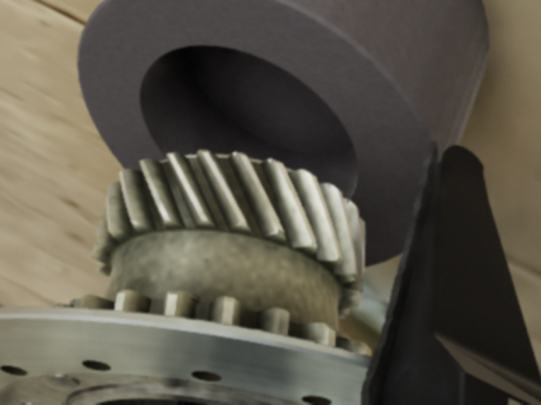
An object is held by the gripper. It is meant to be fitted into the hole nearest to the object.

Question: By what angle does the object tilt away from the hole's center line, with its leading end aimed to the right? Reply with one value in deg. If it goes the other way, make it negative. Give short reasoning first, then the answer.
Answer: Leading end at (235,209)
30 mm back along its center line: (210,377)
If it were straight, that would be at (157,348)
The difference has a component of 61.5 px to the right
At about 6.27 px/mm, that's 61.5 / 6.27 = 9.8 mm
Its tail end leans asin(9.8 / 30) = 19° that way, so its leading end points to the left
=> -19
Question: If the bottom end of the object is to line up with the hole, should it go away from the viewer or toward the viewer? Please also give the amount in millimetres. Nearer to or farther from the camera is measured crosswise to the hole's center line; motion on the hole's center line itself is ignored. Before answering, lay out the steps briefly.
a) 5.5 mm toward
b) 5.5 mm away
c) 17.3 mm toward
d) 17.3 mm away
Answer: Leading end at (235,209), hole at (244,139)
Gap along the axis ≈ 19.0 mm
Pushed straight in, it lands at (275,138)
Its miss has a component of 16.8 px toward the viewer
Scale that way ≈ 3.05 px/mm
Offset = 16.8 / 3.05 = 5.5 mm
=> b
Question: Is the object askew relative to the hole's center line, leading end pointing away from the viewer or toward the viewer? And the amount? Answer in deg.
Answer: 5° toward
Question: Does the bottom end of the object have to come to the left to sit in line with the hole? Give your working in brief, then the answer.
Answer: Leading end at (235,209), hole at (244,139)
Gap along the axis ≈ 19.0 mm
Pushed straight in, it lands at (275,138)
Its miss has a component of 26.8 px to the right
Scale that way ≈ 4.99 px/mm
Offset = 26.8 / 4.99 = 5.4 mm
=> yes
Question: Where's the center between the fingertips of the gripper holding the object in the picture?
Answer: (352,198)
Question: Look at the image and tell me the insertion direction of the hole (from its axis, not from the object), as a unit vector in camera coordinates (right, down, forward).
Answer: [0.42, -0.58, 0.70]
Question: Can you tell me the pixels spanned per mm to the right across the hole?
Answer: 4.9
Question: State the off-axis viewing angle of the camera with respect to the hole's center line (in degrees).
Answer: 53
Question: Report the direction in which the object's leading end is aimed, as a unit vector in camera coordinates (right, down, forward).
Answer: [0.14, -0.76, 0.63]
